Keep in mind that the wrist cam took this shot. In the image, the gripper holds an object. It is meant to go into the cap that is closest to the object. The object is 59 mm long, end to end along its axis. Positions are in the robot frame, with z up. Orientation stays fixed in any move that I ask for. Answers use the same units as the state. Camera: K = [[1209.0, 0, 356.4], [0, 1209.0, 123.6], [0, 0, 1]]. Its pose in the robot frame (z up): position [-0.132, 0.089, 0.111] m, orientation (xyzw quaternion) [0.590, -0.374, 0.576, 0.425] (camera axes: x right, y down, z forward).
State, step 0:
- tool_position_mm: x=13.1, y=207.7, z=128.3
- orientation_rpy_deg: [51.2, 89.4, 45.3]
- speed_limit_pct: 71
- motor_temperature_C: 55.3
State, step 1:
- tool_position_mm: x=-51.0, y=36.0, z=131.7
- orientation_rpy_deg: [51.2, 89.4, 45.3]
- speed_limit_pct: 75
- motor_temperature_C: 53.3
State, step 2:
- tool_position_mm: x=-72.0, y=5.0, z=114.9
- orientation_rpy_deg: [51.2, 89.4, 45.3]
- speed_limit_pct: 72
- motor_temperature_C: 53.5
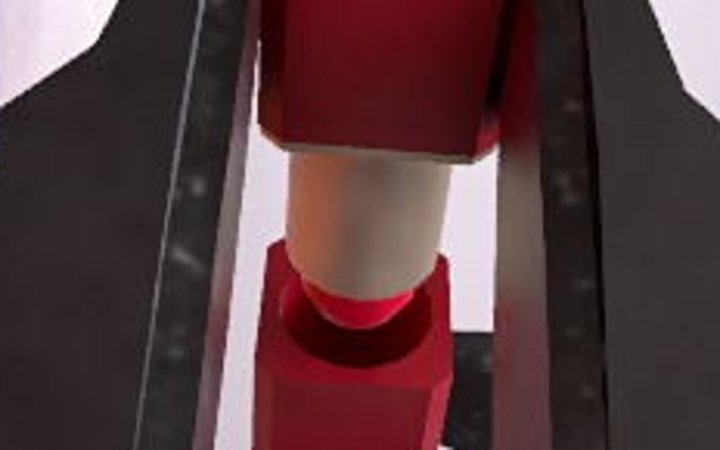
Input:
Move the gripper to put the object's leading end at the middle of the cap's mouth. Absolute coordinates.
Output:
x=-71.5, y=2.0, z=115.1
